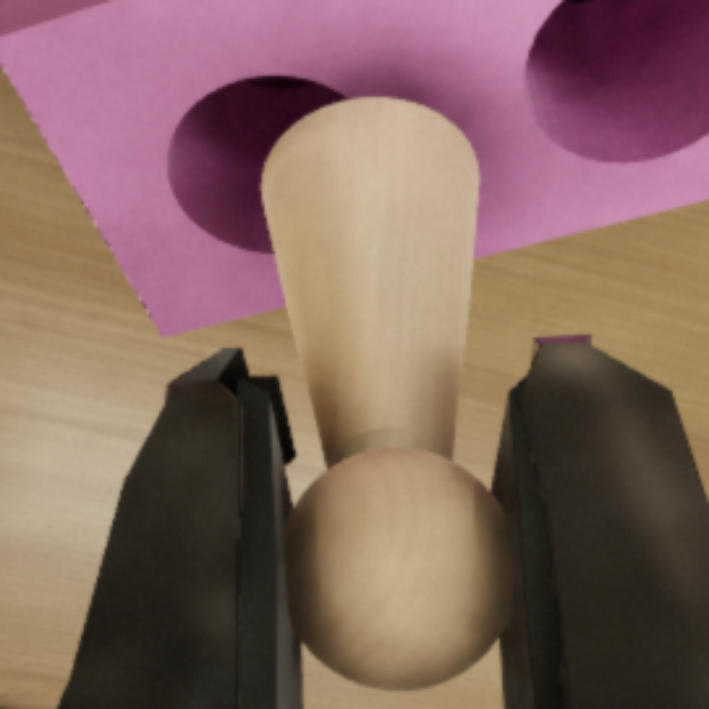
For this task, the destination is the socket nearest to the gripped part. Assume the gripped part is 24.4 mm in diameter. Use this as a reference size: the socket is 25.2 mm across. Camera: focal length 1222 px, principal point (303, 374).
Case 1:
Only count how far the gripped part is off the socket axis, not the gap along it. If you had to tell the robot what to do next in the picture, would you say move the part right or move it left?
I'd say move it left.
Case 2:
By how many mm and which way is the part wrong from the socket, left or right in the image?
10.6 mm right
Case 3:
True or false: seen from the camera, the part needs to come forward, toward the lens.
False
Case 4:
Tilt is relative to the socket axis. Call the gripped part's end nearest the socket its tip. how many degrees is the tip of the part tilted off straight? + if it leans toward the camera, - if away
+3°
